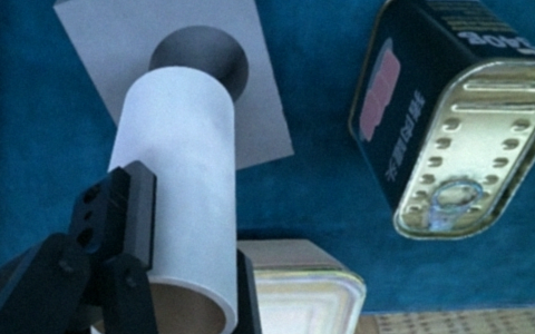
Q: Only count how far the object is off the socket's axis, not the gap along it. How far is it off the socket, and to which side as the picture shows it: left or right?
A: 9.0 mm to the left

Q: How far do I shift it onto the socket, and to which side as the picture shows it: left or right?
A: 9.0 mm to the right

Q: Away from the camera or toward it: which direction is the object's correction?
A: Toward the camera.

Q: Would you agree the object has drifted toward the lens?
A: No

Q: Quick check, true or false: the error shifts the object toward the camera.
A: False

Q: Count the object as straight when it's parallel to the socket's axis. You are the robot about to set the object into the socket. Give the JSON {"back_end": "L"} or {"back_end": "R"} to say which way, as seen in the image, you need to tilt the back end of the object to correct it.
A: {"back_end": "R"}

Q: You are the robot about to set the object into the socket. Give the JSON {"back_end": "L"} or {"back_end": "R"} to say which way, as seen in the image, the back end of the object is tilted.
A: {"back_end": "L"}

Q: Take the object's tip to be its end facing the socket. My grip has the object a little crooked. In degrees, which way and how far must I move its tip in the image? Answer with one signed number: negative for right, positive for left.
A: 3°

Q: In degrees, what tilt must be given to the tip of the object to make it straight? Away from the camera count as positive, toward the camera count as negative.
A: +7°

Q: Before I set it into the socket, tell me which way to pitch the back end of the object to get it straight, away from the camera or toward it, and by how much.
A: Toward the camera by 7°

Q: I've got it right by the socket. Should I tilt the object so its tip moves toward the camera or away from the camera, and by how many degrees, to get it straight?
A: Tip away from the camera, 7°
